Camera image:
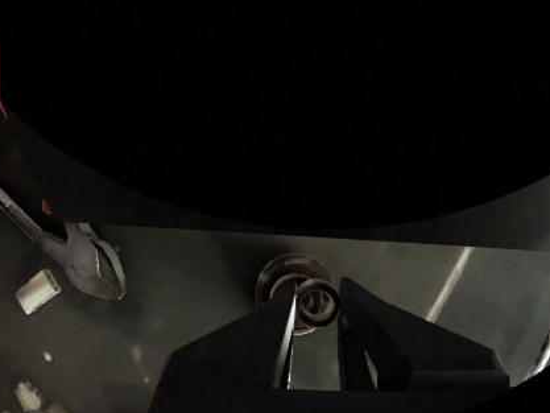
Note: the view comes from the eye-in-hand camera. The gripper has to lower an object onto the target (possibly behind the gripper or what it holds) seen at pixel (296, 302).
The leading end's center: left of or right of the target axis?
Right

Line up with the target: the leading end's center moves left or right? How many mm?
7 mm left

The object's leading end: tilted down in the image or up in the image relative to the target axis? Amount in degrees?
1° down
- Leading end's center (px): (315, 300)
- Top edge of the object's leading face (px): (315, 278)
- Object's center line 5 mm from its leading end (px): (316, 303)
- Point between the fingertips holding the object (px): (316, 295)
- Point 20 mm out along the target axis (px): (300, 316)
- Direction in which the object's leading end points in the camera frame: [-0.05, -0.05, 1.00]

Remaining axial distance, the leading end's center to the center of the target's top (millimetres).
Unclear when looking along the axis: probably 0 to 15 mm. A side view would settle it.
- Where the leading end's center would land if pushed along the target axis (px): (315, 299)
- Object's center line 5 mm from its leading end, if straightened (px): (317, 303)
